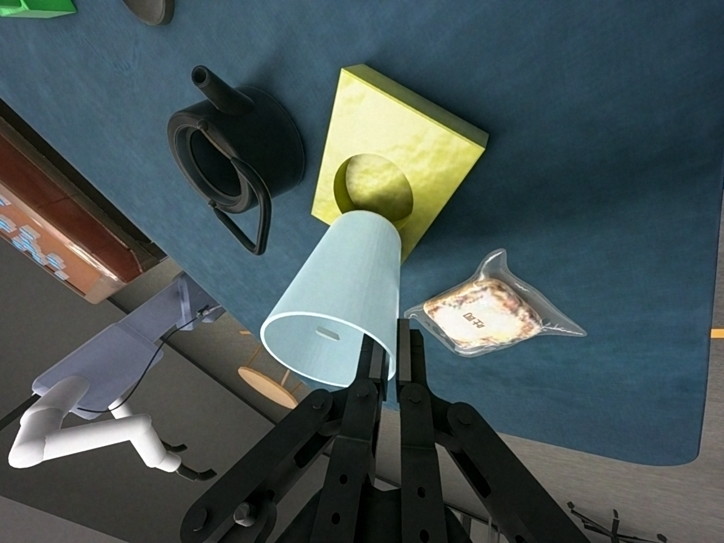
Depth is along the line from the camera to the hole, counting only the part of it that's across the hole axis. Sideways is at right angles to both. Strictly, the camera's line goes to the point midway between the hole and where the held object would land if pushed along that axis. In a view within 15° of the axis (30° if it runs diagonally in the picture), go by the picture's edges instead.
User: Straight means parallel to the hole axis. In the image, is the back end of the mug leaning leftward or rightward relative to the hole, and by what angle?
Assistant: Rightward, 10°
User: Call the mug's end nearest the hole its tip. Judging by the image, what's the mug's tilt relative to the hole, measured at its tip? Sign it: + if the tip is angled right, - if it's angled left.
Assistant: -10°
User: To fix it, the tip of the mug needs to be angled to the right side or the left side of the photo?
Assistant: It needs to be angled to the right side.
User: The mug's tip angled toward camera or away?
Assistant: away
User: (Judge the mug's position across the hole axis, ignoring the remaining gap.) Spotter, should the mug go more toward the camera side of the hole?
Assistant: Yes
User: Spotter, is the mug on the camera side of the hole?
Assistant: No
